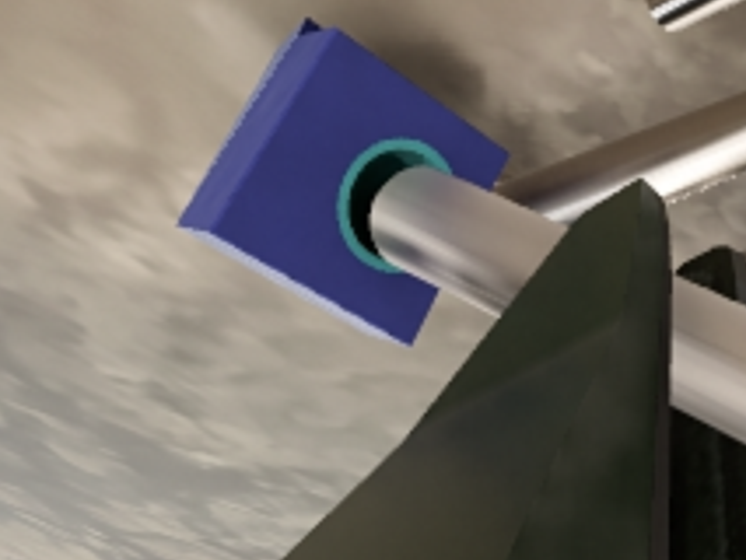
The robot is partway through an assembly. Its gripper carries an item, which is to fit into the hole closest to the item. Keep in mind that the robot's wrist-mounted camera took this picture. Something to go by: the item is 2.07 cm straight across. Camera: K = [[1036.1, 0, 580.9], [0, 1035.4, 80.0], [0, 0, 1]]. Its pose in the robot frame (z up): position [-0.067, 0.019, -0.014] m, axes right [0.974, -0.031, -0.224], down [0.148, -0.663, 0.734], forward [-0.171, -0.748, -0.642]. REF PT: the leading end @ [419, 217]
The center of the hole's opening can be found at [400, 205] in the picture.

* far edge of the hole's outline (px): [449, 209]
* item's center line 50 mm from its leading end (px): [540, 275]
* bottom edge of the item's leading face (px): [410, 269]
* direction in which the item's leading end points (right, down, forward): [-0.51, -0.07, 0.85]
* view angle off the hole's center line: 27 degrees
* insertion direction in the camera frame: [-0.60, 0.06, 0.80]
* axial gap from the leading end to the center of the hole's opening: 2.7 mm
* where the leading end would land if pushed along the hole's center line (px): [413, 216]
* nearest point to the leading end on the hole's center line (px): [406, 205]
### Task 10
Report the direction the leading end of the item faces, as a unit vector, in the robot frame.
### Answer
[-0.66, -0.58, -0.48]
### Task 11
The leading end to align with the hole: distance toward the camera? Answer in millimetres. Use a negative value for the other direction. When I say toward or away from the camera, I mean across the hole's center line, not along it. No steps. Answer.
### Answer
3.1
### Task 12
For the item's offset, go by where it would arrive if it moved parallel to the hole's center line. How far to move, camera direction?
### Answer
3.1 mm toward the camera.
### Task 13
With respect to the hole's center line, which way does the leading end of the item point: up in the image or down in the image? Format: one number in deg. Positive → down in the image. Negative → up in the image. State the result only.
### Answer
-8
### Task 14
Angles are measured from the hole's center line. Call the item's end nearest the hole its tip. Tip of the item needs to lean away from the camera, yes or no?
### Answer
No
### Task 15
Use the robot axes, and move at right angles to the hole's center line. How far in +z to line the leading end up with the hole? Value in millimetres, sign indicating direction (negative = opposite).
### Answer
-0.4
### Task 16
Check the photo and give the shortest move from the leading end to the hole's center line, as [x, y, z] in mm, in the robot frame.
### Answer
[-2.3, 2.9, -0.4]
